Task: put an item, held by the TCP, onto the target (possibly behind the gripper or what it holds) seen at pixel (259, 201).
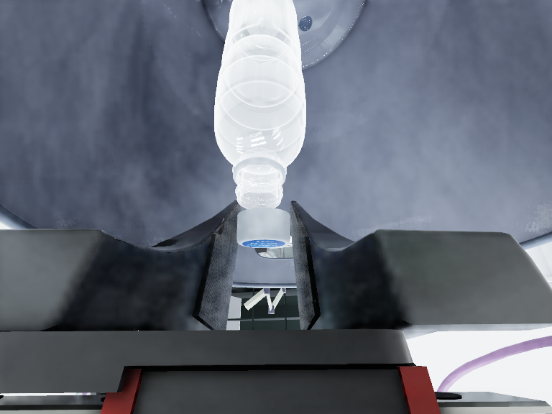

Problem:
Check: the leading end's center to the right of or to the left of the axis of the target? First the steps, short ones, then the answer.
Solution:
Leading end at (263, 216), target at (259, 201)
Gap along the axis ≈ 4.9 mm
Pushed straight on, it lands at (263, 209)
Its miss has a component of 4.9 px right
Scale that way ≈ 1.72 px/mm
Offset = 4.9 / 1.72 = 2.8 mm
Answer: Right
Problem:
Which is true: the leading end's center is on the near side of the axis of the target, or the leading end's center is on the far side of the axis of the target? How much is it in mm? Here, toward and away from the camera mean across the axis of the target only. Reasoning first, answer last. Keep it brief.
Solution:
Leading end at (263, 216), target at (259, 201)
Gap along the axis ≈ 4.9 mm
Pushed straight on, it lands at (263, 209)
Its miss has a component of 7.5 px to the far side
Scale that way ≈ 0.82 px/mm
Offset = 7.5 / 0.82 = 9.1 mm
Answer: 9.1 mm to the far side
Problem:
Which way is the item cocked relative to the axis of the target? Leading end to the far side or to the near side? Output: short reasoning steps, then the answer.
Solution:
If it were straight, the item would be seen about 64° from end-on
It's seen about 72° from end-on
Its tail end leans 72 - 64 = 8° to the far side, so its leading end points to the near side
Answer: Near side
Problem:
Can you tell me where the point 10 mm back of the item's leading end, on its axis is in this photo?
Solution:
(263, 232)
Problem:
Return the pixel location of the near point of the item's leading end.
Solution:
(264, 207)
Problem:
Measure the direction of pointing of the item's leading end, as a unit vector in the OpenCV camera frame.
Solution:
[-0.02, -0.94, 0.34]
